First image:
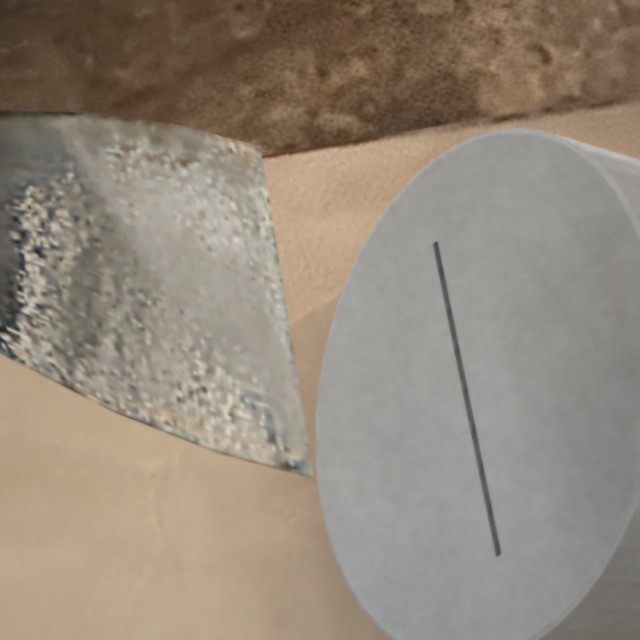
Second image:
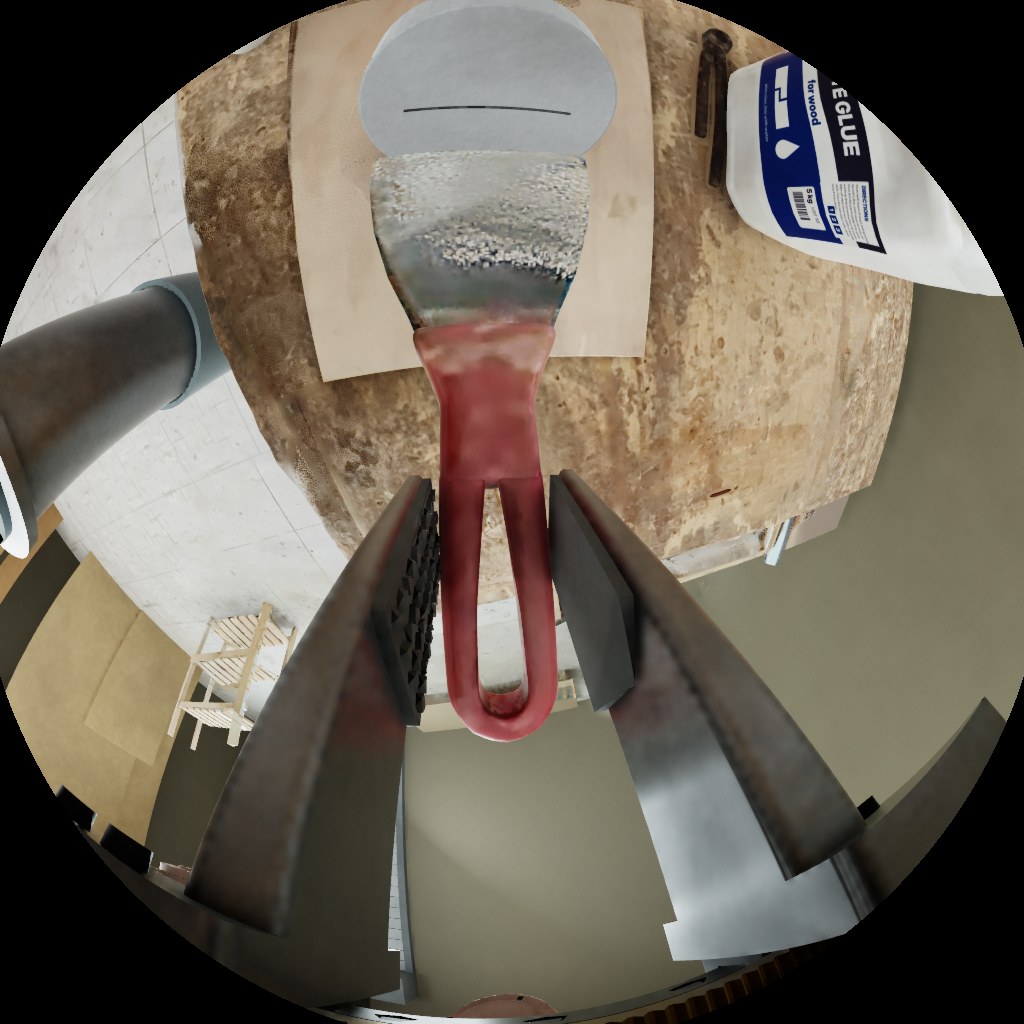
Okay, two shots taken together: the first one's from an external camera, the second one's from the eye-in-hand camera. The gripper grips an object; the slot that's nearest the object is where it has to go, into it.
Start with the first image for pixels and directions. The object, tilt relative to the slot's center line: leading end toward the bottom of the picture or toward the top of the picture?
down
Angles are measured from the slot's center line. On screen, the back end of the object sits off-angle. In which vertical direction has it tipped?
Up
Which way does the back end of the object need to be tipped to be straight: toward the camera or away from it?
The back end needs to be tipped away from the camera.
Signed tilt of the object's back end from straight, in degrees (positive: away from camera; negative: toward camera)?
-3°
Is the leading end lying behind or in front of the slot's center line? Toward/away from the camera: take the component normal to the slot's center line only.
in front
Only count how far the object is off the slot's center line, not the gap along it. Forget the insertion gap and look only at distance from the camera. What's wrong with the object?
Too close to the camera.
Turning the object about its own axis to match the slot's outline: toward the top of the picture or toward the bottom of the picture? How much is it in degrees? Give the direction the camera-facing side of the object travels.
1 deg down
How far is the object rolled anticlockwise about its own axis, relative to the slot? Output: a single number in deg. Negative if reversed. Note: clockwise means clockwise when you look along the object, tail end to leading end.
1
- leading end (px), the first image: x=284, y=302
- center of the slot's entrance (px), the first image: x=465, y=391
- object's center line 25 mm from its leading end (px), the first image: x=185, y=276
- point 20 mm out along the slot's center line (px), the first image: x=397, y=379
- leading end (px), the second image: x=479, y=150
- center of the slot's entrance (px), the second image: x=488, y=107
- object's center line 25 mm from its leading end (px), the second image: x=480, y=186
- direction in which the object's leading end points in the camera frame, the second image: [-0.05, -1.00, 0.00]
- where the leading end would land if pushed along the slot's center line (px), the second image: x=479, y=86
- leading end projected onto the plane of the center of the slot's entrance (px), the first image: x=497, y=345
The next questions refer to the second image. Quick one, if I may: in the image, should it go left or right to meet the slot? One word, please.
right
